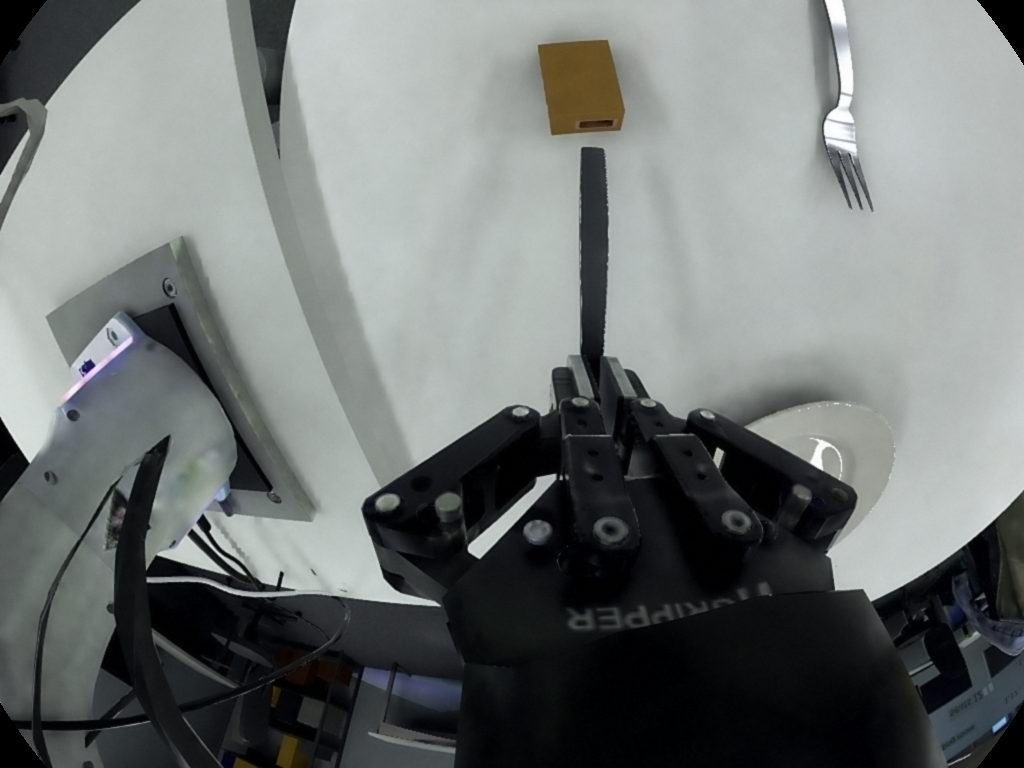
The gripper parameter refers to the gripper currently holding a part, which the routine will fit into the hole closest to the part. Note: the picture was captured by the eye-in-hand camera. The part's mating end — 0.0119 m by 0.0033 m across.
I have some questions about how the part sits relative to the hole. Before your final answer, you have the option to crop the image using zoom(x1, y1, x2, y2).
zoom(480, 50, 670, 240)
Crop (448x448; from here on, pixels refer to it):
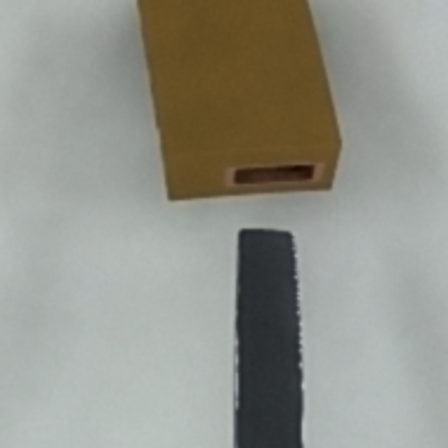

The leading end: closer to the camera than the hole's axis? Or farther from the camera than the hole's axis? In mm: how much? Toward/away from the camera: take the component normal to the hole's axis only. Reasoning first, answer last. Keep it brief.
Leading end at [265, 232], hole at [274, 174]
Gap along the axis ≈ 14.1 mm
Pushed straight in, it lands at [254, 168]
Its miss has a component of 8.6 px closer to the camera
Scale that way ≈ 2.48 px/mm
Offset = 8.6 / 2.48 = 3.5 mm
=> 3.5 mm closer

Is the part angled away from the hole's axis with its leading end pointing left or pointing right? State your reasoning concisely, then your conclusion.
Leading end at [265, 232]
30 mm back along its center line: [269, 384]
If it were straight, that would be at [289, 384]
The difference has a component of 19.7 px left
At about 5.73 px/mm, that's 19.7 / 5.73 = 3.4 mm
Its rear end leans asin(3.4 / 30) = 7° that way, so its leading end points right
=> right

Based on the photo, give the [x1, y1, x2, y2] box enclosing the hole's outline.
[234, 164, 315, 185]

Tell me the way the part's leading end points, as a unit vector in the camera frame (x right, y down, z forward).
[0.02, -0.99, -0.11]

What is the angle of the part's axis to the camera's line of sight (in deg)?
63

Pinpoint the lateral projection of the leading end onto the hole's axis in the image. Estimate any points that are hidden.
[285, 238]
